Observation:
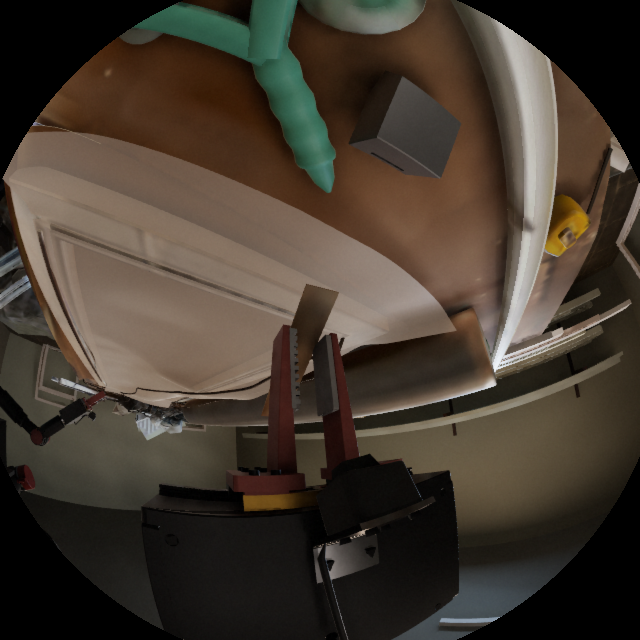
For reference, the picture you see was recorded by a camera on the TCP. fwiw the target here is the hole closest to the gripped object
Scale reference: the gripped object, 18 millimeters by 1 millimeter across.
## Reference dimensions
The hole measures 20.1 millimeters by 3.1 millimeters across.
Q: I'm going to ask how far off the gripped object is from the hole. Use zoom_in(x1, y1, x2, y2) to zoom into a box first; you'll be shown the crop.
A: zoom_in(150, 40, 520, 410)
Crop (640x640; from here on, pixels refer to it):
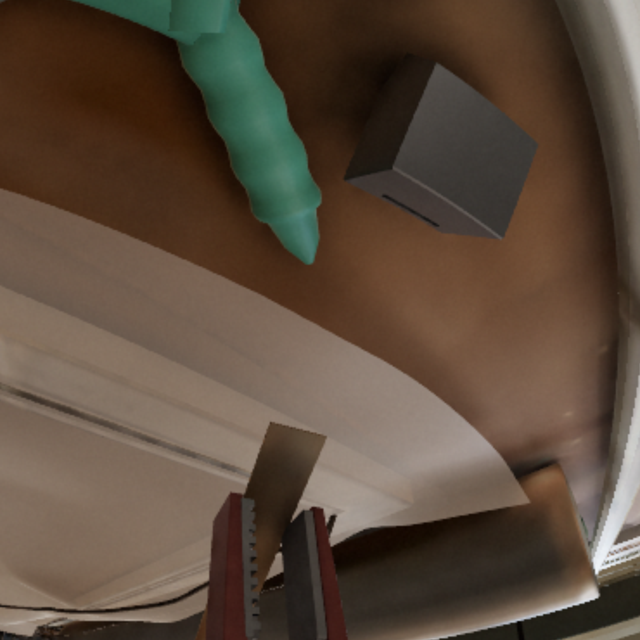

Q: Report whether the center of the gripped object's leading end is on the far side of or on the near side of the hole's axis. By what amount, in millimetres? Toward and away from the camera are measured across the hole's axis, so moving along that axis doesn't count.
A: Near side, 9.8 mm

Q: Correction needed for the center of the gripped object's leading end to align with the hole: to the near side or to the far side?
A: Far side

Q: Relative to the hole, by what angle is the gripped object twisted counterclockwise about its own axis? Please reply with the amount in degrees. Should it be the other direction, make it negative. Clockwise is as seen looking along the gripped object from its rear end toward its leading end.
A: +2.9

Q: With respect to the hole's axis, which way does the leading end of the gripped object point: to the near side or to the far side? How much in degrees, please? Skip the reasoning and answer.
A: Far side, 0.7 deg

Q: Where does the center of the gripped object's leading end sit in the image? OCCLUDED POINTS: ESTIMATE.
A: (299, 429)

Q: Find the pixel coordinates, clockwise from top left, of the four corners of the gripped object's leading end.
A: (270, 421), (326, 435), (327, 437), (270, 423)

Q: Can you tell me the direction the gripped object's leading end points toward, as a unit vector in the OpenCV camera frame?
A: [0.35, -0.83, -0.43]

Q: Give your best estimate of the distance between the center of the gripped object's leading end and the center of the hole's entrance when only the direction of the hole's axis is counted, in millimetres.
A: 72.2 mm

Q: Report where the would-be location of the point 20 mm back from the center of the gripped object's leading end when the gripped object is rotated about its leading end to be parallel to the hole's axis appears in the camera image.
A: (277, 486)

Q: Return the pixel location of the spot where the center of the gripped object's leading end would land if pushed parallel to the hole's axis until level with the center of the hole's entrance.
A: (393, 193)
